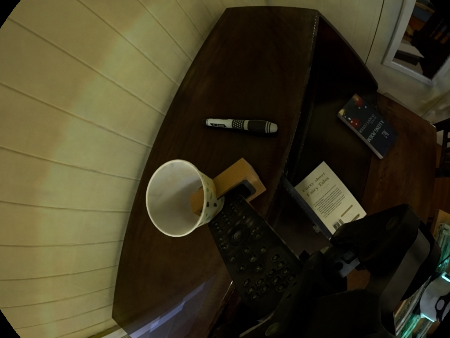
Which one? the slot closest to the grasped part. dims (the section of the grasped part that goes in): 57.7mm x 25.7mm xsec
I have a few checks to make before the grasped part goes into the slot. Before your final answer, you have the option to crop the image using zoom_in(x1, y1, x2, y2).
zoom_in(140, 138, 340, 338)
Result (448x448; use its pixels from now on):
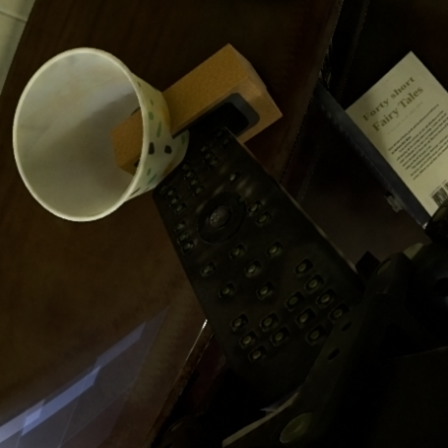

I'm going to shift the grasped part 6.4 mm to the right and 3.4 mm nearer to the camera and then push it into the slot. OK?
No. Swing the grasped part's tail end 7 deg to the left and 18 deg further from the camera, pivoting on its leading end. Then make that move, and push it straight in.

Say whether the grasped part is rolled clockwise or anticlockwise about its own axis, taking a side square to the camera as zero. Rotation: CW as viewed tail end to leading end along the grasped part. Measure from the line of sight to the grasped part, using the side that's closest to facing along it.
anticlockwise
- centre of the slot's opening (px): [198, 142]
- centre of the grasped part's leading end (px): [197, 167]
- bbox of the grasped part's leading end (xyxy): [151, 124, 241, 207]
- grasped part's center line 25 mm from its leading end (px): [212, 192]
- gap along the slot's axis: 14.4 mm
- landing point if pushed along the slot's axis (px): [189, 149]
